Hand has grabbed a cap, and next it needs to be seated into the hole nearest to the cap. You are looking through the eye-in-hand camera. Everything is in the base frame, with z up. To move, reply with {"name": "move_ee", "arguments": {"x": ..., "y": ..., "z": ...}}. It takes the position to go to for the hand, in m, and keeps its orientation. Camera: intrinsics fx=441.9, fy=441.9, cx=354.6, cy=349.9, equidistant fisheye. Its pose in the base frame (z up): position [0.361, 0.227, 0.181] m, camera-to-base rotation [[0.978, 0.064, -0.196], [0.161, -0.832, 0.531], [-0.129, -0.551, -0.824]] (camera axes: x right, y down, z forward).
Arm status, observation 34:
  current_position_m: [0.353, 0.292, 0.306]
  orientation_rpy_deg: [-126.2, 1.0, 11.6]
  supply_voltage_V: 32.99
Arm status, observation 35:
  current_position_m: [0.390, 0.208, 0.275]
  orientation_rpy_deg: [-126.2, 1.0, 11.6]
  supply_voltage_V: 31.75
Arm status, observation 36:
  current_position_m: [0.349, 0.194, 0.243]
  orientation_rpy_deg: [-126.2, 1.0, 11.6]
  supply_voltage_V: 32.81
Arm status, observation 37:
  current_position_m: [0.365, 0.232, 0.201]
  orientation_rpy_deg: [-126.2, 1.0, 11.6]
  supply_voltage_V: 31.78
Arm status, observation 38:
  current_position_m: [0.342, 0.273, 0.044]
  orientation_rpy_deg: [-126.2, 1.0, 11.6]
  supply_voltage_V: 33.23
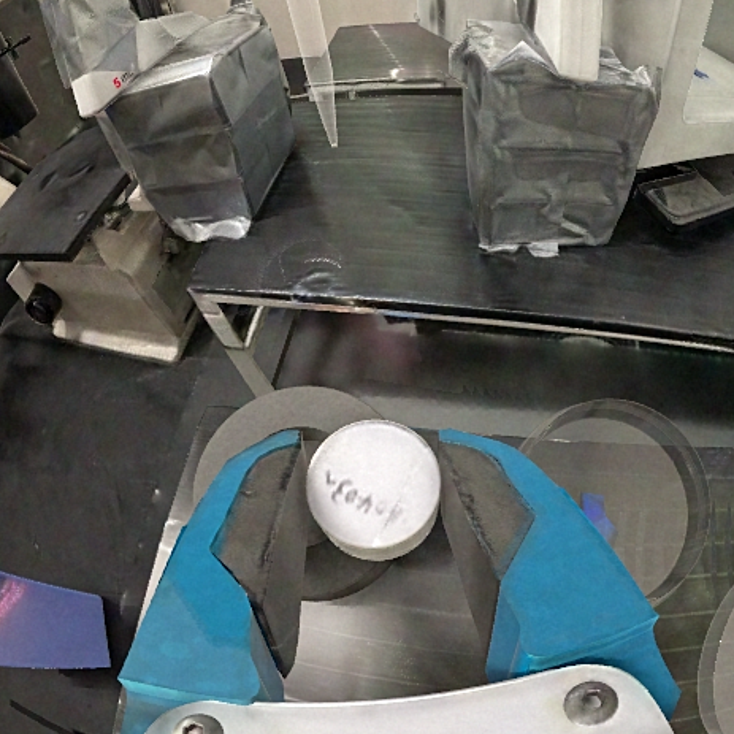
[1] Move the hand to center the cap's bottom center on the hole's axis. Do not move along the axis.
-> {"name": "move_ee", "arguments": {"x": 0.312, "y": 0.276, "z": 0.044}}

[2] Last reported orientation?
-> [-126.2, 1.0, 11.6]

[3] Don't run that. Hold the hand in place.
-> {"name": "move_ee", "arguments": {"x": 0.342, "y": 0.273, "z": 0.044}}
